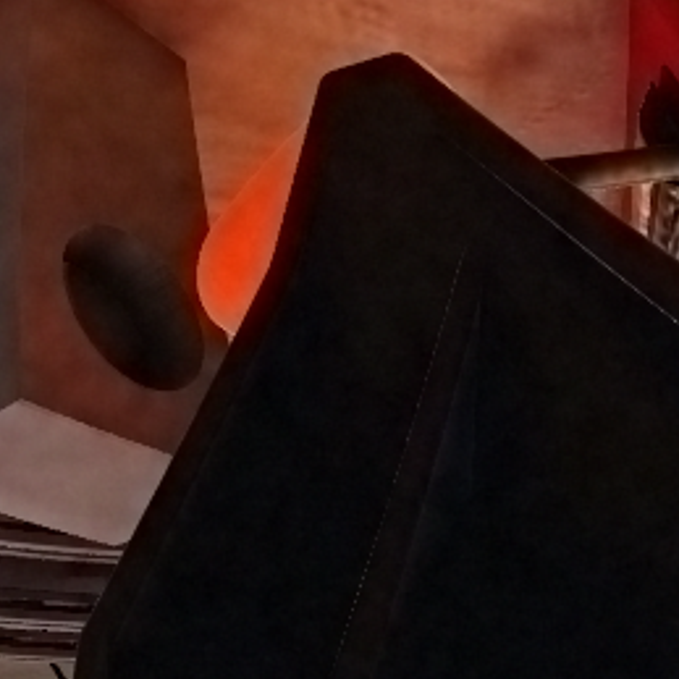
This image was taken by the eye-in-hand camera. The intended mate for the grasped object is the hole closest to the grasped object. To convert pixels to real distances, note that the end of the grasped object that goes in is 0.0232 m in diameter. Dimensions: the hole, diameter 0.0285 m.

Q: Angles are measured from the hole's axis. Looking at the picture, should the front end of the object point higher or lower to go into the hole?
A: lower

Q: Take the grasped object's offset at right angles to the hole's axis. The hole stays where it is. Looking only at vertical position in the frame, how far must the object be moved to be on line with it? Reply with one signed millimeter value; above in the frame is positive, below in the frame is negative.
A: +6 mm

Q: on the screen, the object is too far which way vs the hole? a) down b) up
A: a

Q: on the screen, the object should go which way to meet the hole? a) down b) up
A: b
